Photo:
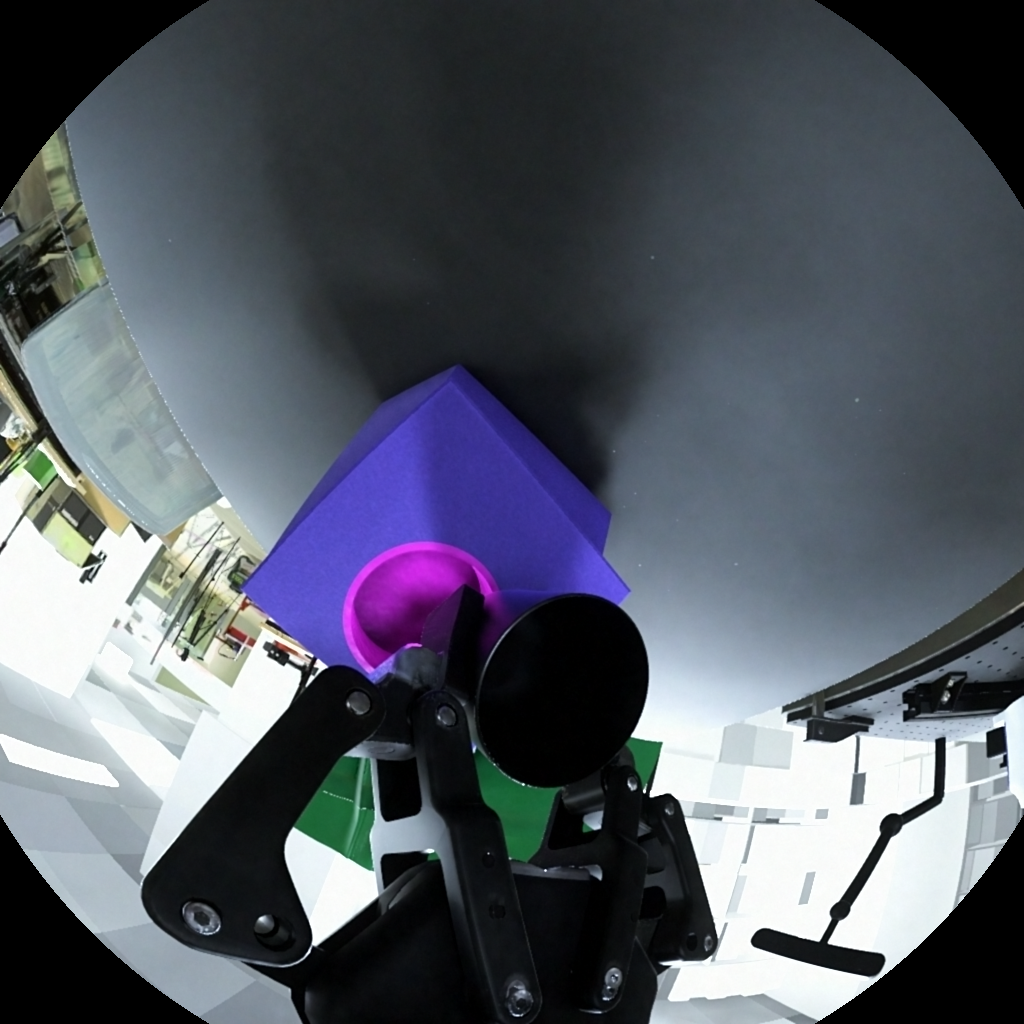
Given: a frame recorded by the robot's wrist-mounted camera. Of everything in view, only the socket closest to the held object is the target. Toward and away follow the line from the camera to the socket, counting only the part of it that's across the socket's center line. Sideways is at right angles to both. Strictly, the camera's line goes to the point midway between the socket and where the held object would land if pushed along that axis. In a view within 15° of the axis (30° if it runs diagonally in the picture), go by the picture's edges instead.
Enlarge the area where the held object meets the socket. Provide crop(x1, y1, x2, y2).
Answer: crop(250, 450, 700, 900)
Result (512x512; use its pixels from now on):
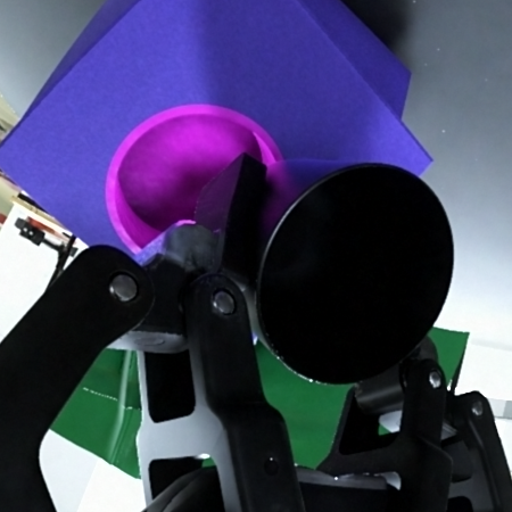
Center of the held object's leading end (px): (274, 236)
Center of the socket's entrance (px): (199, 195)
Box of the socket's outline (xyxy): [114, 113, 280, 268]
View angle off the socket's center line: 23.4°
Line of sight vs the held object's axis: 25.5°
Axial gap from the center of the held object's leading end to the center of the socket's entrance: 5.9 mm
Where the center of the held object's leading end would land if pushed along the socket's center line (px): (269, 228)
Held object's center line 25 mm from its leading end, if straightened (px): (299, 276)
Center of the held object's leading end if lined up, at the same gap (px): (201, 203)
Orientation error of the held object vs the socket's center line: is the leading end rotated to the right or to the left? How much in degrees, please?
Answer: Left, 12.2°
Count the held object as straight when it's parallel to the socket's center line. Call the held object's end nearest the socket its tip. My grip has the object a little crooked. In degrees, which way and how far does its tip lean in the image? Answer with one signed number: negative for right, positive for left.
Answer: 12.2°
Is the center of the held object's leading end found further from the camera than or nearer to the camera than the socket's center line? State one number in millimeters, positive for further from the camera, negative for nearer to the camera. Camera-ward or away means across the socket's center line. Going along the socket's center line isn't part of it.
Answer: 21.0
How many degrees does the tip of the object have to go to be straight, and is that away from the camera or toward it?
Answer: 11.0°, toward the camera
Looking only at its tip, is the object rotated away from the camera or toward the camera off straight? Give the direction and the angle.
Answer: Away from the camera, 11.0°
